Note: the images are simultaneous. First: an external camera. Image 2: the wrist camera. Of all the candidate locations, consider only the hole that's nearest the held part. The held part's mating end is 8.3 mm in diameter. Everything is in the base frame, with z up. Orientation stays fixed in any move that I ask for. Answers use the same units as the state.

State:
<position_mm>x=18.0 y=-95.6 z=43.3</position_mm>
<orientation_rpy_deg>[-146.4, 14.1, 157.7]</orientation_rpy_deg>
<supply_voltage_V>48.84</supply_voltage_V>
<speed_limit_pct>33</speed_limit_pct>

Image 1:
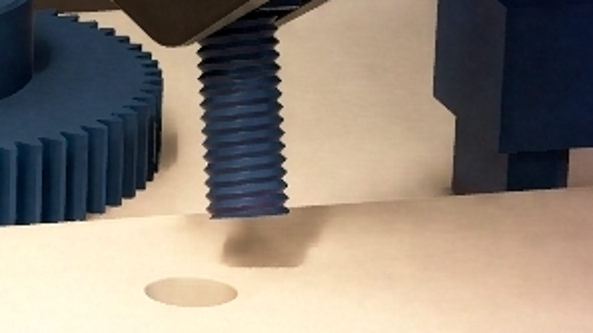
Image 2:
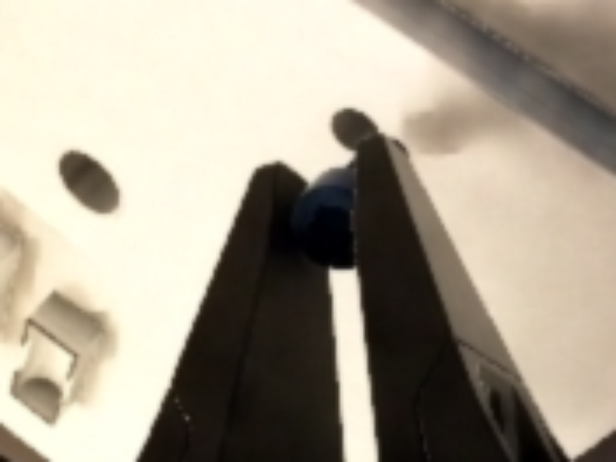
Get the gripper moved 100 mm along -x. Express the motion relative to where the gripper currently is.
x=-100.0 y=0.0 z=0.0
